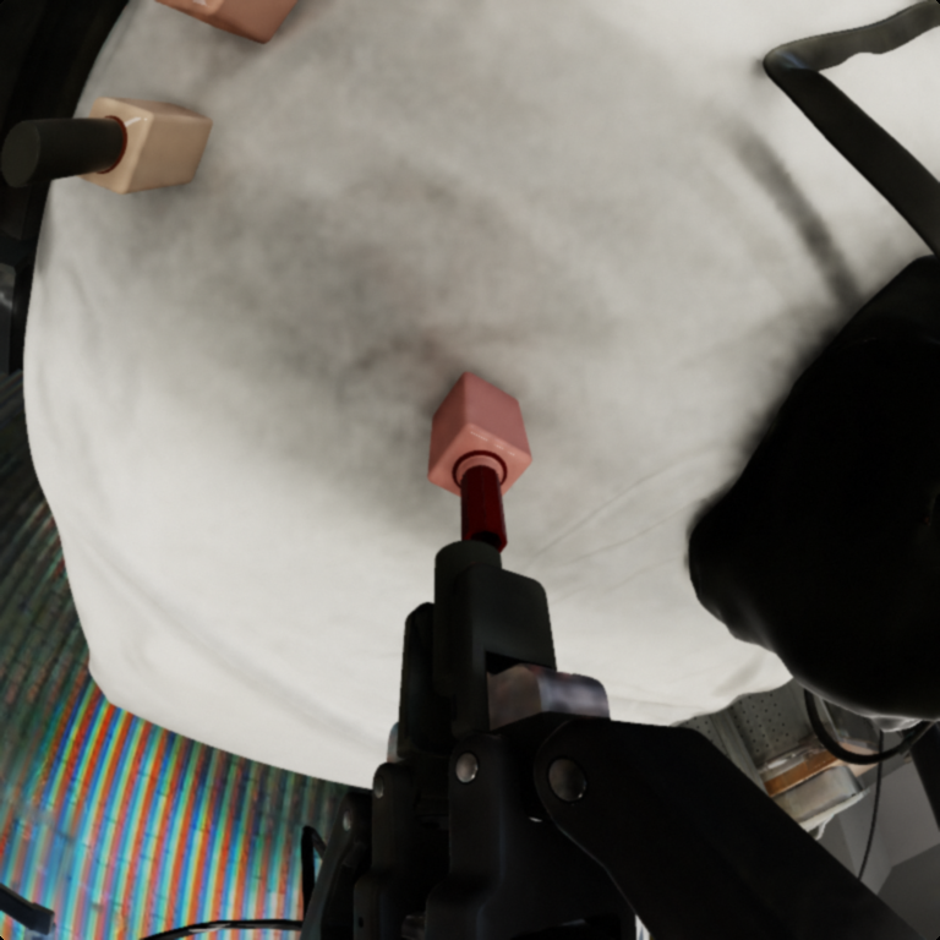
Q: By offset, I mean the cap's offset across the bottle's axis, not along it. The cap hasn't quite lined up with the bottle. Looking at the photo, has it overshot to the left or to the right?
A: It has overshot to the left.
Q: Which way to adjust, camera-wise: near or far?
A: Far.
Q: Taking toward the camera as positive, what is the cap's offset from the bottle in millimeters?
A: 4.2 mm
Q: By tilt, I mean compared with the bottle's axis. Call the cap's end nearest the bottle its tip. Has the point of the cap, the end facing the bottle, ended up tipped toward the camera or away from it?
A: Toward the camera
